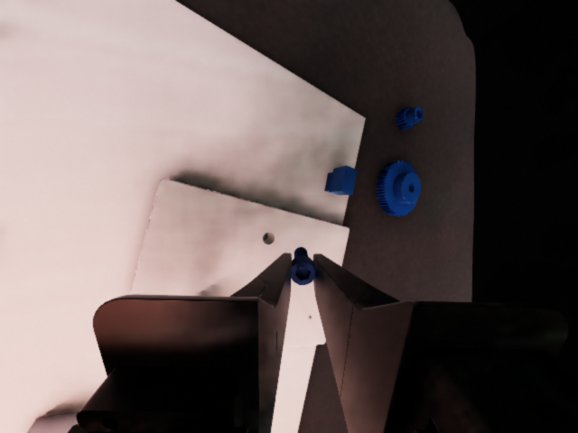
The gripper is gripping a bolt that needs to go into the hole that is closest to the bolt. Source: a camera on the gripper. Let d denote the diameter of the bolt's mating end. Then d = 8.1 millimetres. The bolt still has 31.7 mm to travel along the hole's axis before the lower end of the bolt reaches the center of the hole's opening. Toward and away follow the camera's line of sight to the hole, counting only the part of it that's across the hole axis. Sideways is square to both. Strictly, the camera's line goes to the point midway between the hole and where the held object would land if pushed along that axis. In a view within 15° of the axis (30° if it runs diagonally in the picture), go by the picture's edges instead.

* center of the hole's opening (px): [268, 238]
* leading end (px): [300, 253]
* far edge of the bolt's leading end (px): [306, 256]
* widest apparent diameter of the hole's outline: 12 px
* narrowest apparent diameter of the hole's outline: 11 px
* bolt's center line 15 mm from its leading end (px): [301, 262]
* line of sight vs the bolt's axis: 20°
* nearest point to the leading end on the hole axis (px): [287, 246]
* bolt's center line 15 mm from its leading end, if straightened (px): [314, 258]
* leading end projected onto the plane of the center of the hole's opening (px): [280, 244]
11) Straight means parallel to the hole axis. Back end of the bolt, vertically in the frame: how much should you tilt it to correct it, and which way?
18°, up
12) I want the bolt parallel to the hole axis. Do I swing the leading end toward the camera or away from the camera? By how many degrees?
22° toward
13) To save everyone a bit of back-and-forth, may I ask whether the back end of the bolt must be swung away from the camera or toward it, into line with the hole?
Away
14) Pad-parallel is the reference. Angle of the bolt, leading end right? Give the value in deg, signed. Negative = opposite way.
1
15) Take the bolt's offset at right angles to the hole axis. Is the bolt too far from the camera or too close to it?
Too far from the camera, by 10 mm.
